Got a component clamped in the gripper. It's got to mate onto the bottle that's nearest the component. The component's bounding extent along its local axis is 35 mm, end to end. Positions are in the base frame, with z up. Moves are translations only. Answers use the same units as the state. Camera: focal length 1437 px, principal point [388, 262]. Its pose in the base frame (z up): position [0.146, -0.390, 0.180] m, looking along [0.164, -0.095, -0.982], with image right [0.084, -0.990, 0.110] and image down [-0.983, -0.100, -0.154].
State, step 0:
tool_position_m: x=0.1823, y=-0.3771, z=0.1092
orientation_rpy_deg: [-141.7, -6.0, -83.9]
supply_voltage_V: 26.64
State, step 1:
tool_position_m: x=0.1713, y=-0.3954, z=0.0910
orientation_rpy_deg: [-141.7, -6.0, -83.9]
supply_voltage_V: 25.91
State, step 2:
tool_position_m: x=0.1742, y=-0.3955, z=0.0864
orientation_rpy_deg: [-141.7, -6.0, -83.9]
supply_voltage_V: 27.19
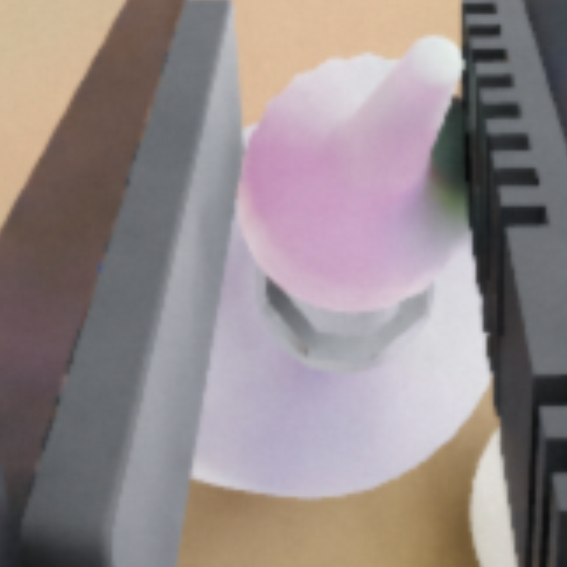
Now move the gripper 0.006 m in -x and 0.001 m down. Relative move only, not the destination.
x=-0.0060, y=0.0000, z=-0.0010
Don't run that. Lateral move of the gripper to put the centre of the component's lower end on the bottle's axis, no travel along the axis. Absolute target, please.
x=0.1693, y=-0.3961, z=0.0864
